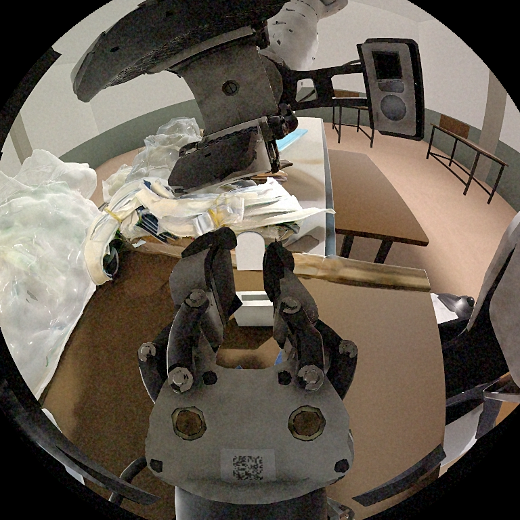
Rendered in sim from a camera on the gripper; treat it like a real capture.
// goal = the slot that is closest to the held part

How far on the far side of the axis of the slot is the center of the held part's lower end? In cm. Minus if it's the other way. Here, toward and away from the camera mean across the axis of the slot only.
0.57
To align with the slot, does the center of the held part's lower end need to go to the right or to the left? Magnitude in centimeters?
Left, 0.10 cm
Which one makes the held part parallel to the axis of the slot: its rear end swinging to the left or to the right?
Left
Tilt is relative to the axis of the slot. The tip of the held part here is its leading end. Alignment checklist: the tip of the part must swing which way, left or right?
right
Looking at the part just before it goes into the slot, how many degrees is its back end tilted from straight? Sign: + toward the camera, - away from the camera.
+7°
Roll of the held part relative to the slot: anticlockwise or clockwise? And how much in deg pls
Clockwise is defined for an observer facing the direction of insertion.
Anticlockwise, 4 degrees
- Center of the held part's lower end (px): [251, 269]
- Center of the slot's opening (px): [255, 297]
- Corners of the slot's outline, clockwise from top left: [241, 294], [269, 294], [269, 300], [240, 300]
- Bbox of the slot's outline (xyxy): [240, 294, 269, 300]
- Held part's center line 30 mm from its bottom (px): [249, 240]
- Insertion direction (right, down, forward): [0.09, 0.69, 0.72]
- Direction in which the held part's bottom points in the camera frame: [-0.01, 0.61, 0.79]
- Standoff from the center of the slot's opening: 2.79 cm
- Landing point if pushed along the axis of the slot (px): [255, 291]
